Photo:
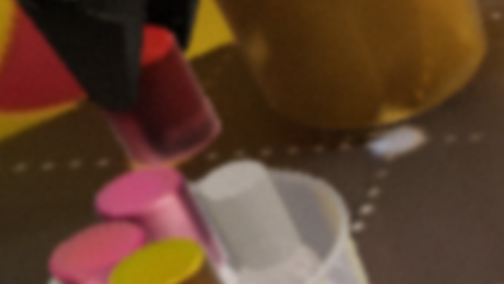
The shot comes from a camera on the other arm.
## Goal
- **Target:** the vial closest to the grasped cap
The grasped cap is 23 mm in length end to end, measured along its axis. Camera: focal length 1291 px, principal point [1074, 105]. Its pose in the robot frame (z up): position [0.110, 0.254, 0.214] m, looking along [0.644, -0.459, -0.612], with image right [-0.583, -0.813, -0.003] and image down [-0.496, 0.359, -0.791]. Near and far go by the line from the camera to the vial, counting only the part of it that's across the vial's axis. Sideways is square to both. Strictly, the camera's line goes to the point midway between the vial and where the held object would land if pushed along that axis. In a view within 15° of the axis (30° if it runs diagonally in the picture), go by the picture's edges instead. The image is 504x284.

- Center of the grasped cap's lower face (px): [174, 139]
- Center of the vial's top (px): [232, 179]
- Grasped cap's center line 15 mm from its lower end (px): [142, 81]
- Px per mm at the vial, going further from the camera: 2.6
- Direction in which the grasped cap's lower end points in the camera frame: [0.00, 0.79, 0.61]
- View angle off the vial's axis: 57°
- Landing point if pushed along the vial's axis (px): [200, 186]
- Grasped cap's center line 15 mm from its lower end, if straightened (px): [142, 81]
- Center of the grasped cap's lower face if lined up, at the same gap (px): [207, 132]
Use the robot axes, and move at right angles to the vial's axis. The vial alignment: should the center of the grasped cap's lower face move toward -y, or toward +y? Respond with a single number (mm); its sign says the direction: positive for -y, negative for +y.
6.0
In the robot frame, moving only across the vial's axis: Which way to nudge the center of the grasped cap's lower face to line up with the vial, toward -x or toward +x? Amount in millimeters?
-x, 1.4 mm
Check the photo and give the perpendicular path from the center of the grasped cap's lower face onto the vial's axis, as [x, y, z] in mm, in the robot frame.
[-1.4, -6.0, 0.0]
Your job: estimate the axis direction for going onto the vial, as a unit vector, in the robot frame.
[0.00, 0.00, -1.00]
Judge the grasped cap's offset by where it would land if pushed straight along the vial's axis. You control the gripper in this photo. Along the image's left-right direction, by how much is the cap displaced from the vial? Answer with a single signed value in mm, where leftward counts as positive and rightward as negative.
+5.8 mm
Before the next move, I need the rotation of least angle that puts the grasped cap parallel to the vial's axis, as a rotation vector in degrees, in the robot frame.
[0, 0, 0]
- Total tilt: 0°
